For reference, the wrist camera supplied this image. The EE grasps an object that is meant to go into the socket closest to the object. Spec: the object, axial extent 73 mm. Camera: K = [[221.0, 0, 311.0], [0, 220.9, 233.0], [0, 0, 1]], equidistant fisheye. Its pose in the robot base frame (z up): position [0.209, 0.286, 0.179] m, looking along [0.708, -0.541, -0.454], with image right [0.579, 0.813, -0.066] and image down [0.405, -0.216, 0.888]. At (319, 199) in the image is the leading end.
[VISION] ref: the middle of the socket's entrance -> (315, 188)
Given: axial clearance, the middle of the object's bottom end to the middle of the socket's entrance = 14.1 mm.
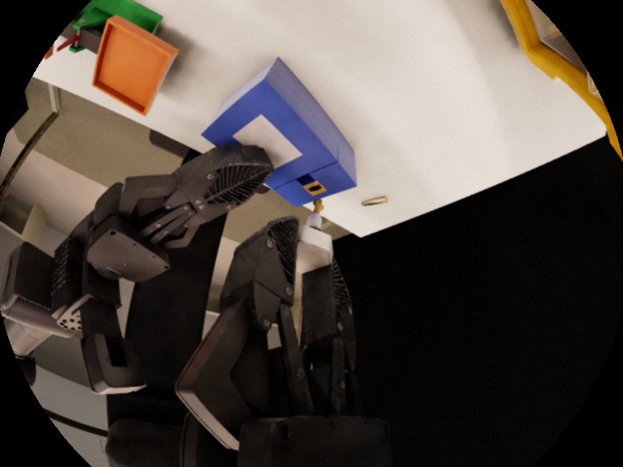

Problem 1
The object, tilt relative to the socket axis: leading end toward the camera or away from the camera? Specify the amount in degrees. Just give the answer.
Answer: away, 17 degrees
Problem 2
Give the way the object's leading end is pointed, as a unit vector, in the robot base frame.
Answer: [0.30, -0.08, -0.95]
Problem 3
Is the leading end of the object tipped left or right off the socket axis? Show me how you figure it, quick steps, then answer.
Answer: Leading end at (319, 199)
50 mm back along its center line: (310, 237)
If it were straight, that would be at (316, 248)
The difference has a component of 7.0 px left
At about 1.24 px/mm, that's 7.0 / 1.24 = 5.6 mm
Its back end leans asin(5.6 / 50) = 6° that way, so its leading end points right
=> right
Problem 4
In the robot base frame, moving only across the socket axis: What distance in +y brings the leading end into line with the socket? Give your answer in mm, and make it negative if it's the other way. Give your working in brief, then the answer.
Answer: Move right ≈ -5.2 mm, along [0.59, 0.80, 0.00]
Move away from the camera ≈ 1.7 mm, along [0.80, -0.59, 0.00]
y: -5.2 × 0.8 + 1.7 × -0.59 = -5.2 mm
=> -5.2
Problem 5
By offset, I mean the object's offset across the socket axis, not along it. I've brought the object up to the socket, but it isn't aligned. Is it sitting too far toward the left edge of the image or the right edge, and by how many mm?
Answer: The right edge, 5.2 mm
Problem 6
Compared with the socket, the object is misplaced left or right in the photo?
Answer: Right
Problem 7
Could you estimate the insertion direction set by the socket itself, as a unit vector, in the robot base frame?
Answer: [0.00, 0.00, -1.00]
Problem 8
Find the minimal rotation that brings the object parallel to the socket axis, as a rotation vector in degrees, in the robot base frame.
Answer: [5, 18, 0]
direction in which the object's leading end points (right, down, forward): [0.17, -0.70, 0.69]
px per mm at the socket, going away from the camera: 0.6
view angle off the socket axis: 51 degrees
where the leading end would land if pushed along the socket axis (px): (320, 188)
